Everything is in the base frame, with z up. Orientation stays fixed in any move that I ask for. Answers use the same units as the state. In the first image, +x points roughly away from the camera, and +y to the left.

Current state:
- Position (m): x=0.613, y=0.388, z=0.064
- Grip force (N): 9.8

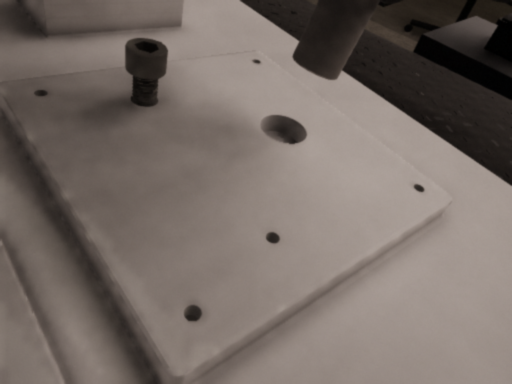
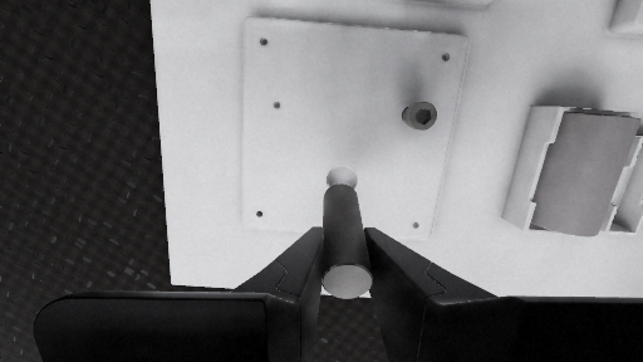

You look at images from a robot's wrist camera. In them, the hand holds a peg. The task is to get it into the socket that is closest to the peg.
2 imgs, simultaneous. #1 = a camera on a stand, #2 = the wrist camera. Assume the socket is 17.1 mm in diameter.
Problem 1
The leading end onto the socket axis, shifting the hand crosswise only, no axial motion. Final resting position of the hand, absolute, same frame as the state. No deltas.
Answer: x=0.613, y=0.391, z=0.064

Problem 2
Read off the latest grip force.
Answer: 9.8 N
